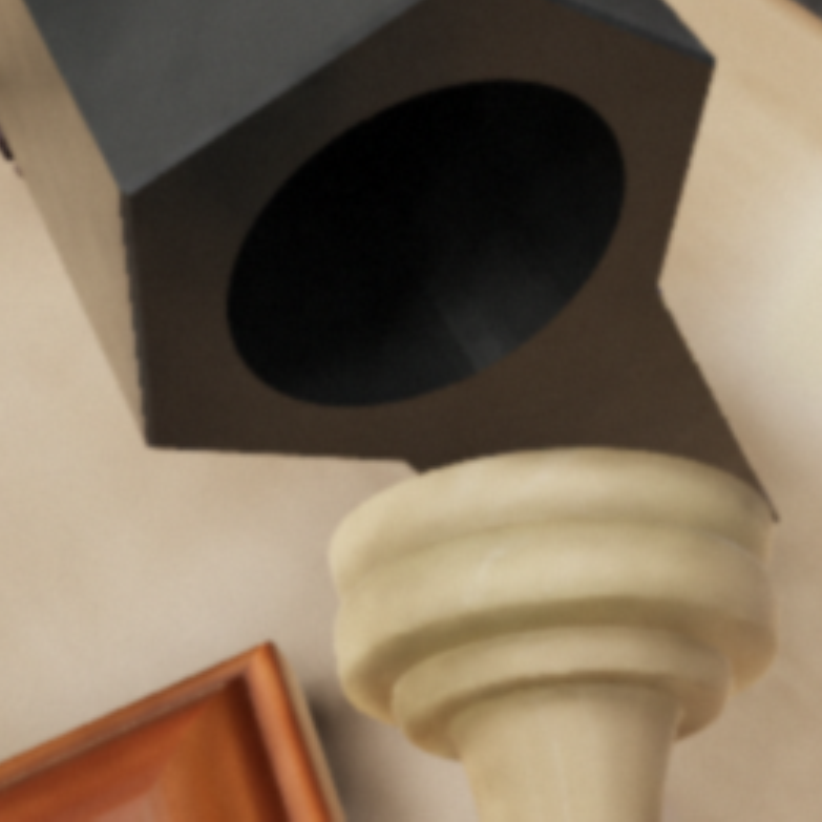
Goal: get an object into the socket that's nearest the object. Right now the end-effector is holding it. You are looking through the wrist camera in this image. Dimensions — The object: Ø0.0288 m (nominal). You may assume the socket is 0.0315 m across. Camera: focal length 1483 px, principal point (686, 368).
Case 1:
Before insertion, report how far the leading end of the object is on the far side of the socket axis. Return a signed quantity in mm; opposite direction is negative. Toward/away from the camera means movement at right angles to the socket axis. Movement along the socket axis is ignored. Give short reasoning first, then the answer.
Leading end at (554, 542), socket at (438, 256)
Gap along the axis ≈ 24.2 mm
Pushed straight in, it lands at (400, 293)
Its miss has a component of 12.5 px away from the camera
Scale that way ≈ 8.53 px/mm
Offset = 12.5 / 8.53 = 1.5 mm
Final answer: 1.5
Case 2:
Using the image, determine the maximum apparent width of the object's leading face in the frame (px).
441 px
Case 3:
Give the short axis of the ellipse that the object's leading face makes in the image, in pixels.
178 px
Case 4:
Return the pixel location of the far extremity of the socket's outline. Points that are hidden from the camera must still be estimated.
(500, 359)
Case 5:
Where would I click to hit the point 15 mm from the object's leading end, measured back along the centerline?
(569, 770)
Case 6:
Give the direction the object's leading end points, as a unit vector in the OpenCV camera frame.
[-0.11, -0.86, 0.49]
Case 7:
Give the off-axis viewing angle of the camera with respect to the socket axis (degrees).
51 degrees
